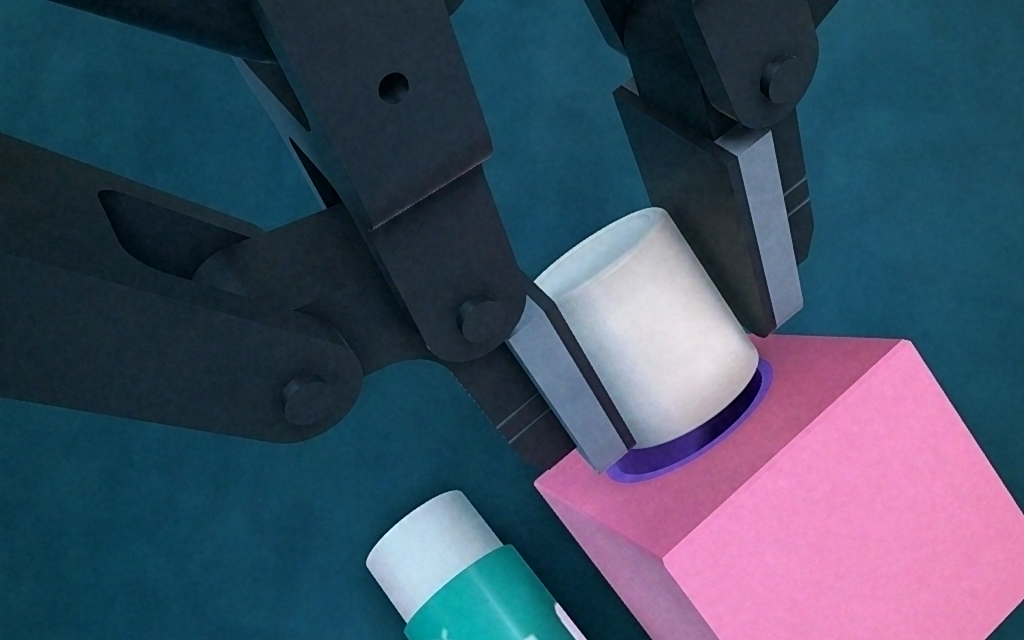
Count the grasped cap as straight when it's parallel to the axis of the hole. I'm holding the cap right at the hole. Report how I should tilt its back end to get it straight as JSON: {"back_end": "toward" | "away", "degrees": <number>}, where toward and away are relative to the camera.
{"back_end": "away", "degrees": 3}
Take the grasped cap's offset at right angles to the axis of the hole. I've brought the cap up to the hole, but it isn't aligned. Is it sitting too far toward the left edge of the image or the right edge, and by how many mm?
The right edge, 1.8 mm
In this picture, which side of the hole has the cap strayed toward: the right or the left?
It has strayed toward the right.
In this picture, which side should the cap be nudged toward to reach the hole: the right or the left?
It should be nudged toward the left.
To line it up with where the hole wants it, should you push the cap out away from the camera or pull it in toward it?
Pull in
